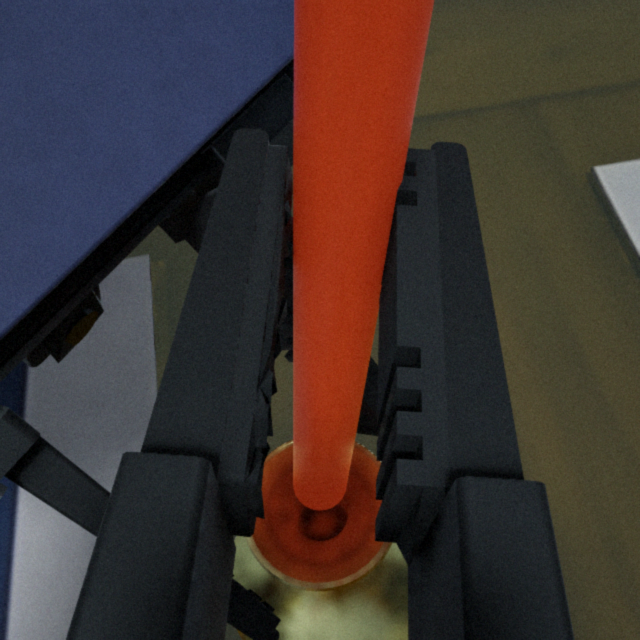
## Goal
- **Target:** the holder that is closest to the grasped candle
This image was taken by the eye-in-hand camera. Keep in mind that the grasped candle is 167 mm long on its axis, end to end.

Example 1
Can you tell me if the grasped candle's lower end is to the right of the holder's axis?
yes
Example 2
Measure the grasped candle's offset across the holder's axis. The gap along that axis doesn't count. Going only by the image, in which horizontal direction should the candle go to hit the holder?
Leftward
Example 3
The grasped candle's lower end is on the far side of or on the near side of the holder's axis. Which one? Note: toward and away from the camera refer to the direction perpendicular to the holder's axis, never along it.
far side
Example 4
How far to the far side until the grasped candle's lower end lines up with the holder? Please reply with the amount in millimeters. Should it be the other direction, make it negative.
-3.0
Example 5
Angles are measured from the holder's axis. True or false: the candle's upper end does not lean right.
false
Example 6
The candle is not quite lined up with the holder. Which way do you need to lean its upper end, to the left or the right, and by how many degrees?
To the left, 5.7°
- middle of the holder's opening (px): (319,506)
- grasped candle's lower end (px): (319,485)
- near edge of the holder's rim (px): (334,577)
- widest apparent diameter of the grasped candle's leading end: 53 px
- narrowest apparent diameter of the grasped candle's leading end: 51 px
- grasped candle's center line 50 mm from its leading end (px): (329,375)
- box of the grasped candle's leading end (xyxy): [293, 460, 346, 511]
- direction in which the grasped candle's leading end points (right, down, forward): [-0.03, 0.55, 0.83]
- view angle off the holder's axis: 16.9°
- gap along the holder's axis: 4.8 mm
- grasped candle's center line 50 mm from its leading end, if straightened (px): (298,382)
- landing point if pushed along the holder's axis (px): (321,492)
